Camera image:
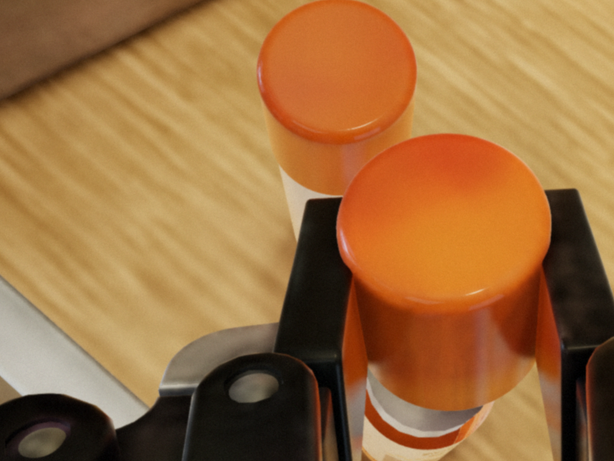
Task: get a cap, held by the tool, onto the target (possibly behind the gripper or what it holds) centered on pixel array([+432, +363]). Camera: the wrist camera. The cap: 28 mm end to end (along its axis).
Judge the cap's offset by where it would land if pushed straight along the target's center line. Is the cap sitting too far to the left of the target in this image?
No
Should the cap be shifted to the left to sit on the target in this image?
Yes
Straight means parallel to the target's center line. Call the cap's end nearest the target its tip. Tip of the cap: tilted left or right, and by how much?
Right by 7°
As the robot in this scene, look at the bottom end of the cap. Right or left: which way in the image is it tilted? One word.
right
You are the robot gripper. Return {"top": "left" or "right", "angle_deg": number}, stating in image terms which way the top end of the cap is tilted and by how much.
{"top": "left", "angle_deg": 7}
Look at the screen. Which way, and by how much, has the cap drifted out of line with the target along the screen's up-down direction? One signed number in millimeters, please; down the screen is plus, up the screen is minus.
-2.2 mm
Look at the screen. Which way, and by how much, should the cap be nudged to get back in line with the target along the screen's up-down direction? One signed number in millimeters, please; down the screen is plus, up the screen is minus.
+2.2 mm
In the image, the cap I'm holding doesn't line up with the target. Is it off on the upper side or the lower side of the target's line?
upper
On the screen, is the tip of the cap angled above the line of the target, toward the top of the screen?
No
